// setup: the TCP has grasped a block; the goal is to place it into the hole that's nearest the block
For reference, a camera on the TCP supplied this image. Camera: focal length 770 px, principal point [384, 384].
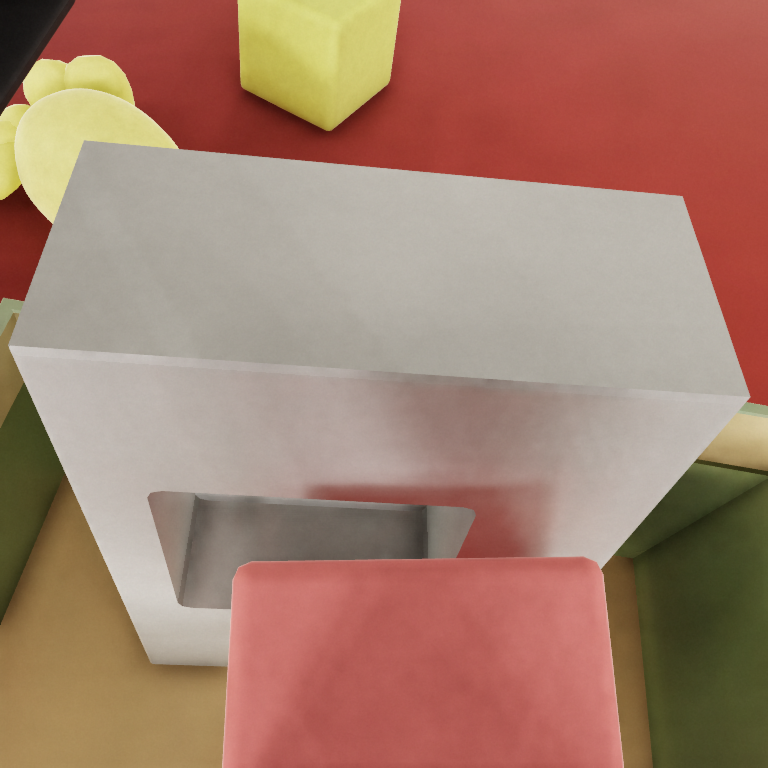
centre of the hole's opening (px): [309, 564]
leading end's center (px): [415, 577]
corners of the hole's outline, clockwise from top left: [144, 490], [479, 508], [428, 617], [178, 607]
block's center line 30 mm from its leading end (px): [418, 740]
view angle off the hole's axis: 67°
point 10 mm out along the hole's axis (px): [306, 608]
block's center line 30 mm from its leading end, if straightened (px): [418, 737]
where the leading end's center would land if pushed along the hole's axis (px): [414, 539]

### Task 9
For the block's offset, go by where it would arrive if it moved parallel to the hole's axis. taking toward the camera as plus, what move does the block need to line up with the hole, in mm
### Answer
-14.0 mm

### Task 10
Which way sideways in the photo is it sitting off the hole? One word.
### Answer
right

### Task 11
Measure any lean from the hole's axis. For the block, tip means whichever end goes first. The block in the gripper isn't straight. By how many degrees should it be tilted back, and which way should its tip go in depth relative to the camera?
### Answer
16°, tip away from the camera

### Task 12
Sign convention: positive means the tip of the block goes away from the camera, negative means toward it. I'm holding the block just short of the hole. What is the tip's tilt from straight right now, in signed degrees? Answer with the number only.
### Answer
-16

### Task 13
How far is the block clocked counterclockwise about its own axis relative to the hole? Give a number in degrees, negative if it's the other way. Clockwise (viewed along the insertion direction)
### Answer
+8

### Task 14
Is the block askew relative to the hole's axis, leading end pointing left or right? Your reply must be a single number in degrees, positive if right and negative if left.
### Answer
-1
